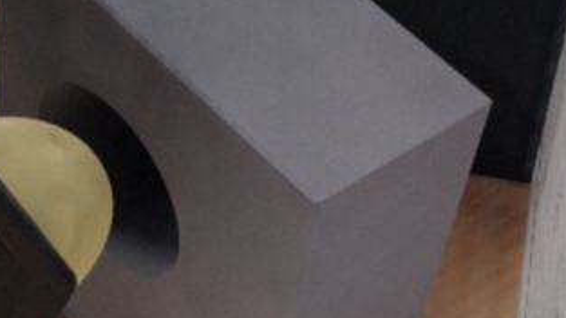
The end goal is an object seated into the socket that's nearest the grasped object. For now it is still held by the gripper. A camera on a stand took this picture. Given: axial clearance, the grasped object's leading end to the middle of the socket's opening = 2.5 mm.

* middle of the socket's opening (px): (106, 180)
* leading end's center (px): (94, 169)
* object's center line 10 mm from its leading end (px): (43, 194)
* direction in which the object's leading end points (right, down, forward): [0.77, -0.40, 0.49]
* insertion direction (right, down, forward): [0.78, -0.43, 0.45]
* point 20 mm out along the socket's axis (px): (4, 236)
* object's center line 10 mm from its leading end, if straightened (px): (43, 196)
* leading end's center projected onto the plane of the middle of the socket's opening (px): (107, 162)
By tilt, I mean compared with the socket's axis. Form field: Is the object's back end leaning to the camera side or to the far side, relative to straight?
The back end leans 2.7° to the camera side.
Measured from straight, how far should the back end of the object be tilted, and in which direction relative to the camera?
2.7°, away from the camera
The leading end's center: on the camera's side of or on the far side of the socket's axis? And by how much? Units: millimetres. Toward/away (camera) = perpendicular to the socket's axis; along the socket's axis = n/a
3.1 mm to the camera's side
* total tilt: 3.0°
